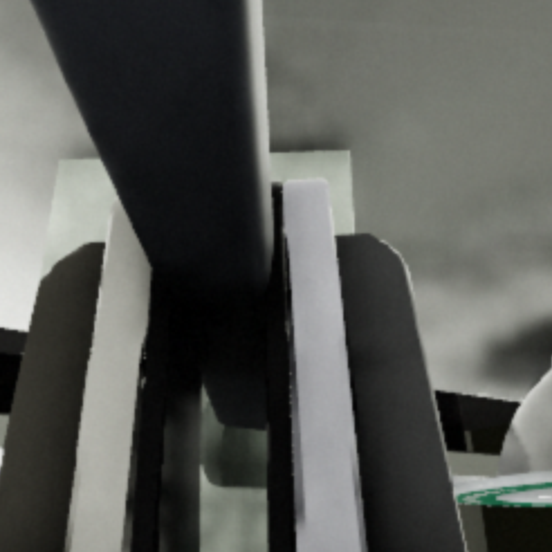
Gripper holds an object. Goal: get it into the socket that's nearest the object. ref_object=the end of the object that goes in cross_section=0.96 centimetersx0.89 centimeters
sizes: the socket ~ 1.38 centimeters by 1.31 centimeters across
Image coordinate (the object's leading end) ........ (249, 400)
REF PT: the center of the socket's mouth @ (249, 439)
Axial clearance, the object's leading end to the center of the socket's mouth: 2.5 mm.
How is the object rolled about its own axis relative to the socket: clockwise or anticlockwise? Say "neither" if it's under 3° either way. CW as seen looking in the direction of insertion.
Clockwise
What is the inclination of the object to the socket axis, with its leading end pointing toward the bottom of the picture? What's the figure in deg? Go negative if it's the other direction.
5
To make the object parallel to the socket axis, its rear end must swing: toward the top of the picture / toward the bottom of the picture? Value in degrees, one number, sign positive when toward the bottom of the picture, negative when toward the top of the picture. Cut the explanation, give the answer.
5
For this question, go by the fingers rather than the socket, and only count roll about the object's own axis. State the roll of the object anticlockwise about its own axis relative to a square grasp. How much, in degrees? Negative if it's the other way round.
-8
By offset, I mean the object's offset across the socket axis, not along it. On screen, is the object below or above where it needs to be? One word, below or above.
above
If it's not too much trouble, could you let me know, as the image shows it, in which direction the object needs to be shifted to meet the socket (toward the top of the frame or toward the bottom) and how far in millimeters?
Toward the bottom of the frame, 5.0 mm
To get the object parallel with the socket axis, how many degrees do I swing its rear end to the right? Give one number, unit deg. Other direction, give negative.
-1
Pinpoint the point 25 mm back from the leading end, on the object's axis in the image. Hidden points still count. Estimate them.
(233, 335)
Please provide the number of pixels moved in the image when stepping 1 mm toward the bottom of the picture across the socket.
7.2
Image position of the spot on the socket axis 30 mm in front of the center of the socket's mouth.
(223, 397)
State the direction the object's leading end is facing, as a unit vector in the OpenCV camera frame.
[0.07, 0.53, 0.85]
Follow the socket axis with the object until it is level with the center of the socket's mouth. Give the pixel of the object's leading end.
(251, 403)
